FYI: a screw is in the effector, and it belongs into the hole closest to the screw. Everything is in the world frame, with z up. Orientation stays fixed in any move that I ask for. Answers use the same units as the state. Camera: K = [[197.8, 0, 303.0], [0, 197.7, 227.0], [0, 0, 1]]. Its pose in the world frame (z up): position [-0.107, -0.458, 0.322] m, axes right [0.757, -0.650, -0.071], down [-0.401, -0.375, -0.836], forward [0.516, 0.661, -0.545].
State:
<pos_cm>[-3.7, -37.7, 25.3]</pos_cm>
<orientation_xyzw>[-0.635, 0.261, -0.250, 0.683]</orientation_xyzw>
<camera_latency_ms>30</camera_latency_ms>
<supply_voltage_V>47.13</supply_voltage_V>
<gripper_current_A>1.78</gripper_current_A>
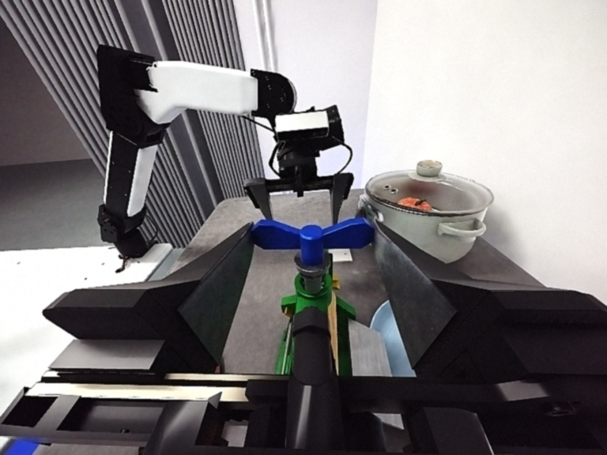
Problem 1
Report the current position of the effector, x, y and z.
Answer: [-3.7, -37.7, 25.3]
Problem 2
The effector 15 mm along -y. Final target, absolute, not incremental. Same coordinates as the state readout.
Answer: [-3.7, -39.2, 25.3]
